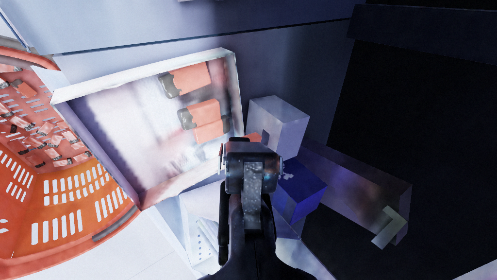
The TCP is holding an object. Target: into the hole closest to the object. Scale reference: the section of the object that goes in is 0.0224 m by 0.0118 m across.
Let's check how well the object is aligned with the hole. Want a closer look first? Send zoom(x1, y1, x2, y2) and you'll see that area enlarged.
zoom(220, 100, 320, 200)
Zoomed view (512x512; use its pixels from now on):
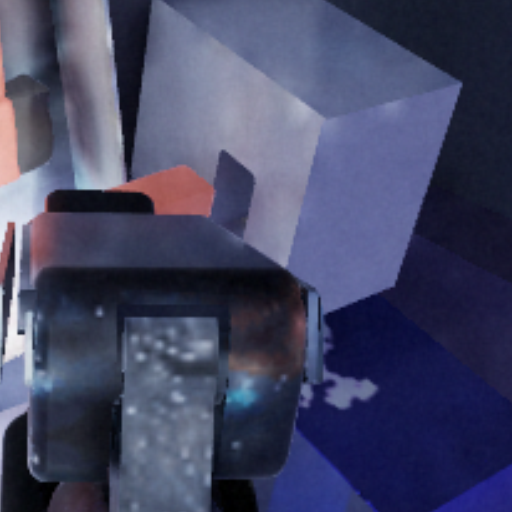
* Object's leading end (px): [195, 214]
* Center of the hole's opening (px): [229, 204]
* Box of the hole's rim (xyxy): [204, 146, 256, 261]
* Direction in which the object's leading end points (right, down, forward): [0.79, -0.27, 0.54]
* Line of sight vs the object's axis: 55 degrees
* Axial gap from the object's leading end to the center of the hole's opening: 12.4 mm
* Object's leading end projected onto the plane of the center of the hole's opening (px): [237, 201]
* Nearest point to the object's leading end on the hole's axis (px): [187, 217]
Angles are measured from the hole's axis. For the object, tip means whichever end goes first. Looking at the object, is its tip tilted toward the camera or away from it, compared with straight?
away
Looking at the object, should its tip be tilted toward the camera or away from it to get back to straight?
toward
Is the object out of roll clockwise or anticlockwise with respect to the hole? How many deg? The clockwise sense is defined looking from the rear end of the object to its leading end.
0 degrees
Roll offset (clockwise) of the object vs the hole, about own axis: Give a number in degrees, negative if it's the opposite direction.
0
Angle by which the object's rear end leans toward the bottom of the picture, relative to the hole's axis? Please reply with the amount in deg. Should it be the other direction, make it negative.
3
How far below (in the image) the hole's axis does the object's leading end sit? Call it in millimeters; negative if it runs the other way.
-0.2
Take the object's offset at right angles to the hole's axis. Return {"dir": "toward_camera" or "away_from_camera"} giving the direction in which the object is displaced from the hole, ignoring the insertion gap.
{"dir": "toward_camera"}
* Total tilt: 4 degrees
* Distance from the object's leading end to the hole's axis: 3.7 mm
